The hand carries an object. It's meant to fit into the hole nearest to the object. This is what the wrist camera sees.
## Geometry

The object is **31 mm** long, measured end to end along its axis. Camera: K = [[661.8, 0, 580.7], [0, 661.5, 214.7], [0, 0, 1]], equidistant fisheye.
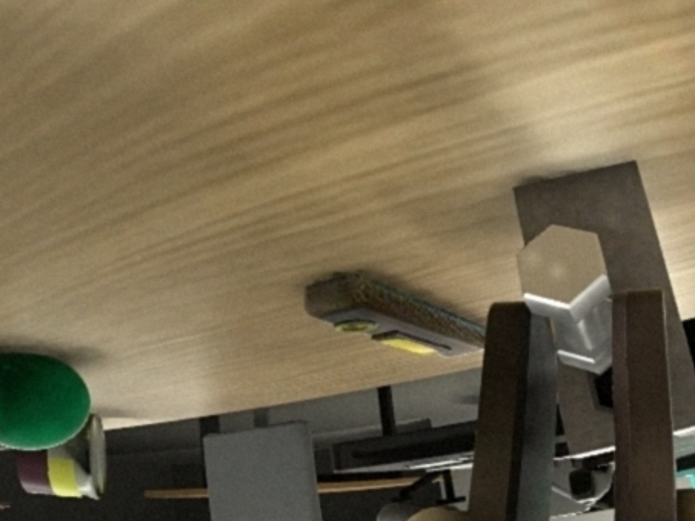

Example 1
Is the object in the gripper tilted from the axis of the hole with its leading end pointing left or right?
Right
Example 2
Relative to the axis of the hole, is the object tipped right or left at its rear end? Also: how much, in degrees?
Left, 6 degrees
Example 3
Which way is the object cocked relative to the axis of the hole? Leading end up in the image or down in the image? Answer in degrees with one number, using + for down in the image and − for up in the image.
9
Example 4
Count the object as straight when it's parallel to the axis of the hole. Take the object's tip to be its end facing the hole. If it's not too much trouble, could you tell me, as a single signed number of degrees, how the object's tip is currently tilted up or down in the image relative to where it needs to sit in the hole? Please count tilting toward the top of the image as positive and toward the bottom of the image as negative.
-9°
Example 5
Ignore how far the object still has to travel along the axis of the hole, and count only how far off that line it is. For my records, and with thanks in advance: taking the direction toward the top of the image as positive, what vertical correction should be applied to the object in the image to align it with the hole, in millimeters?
-3.1 mm
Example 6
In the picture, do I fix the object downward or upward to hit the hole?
Fix it downward in the picture.
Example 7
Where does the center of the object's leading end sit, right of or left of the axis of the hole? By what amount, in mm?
Left, 6.8 mm
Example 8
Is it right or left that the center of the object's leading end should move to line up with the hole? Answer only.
Right
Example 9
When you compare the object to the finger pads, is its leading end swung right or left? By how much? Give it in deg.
0 degrees
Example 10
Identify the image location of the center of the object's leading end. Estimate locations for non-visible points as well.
(591, 338)
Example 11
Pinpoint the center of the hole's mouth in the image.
(625, 381)
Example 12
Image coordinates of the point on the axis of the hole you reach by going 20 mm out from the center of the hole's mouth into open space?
(627, 369)
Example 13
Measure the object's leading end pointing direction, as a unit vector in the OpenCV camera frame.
[0.15, 0.49, 0.86]
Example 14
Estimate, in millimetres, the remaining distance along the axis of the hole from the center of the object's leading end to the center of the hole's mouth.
Hard to tell from nearly end-on: roughly 32 to 49 mm. A side view would settle it.
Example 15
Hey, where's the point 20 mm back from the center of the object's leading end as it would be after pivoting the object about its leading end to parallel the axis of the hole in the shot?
(587, 314)
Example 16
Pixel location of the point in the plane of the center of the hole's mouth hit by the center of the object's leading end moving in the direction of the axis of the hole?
(596, 368)
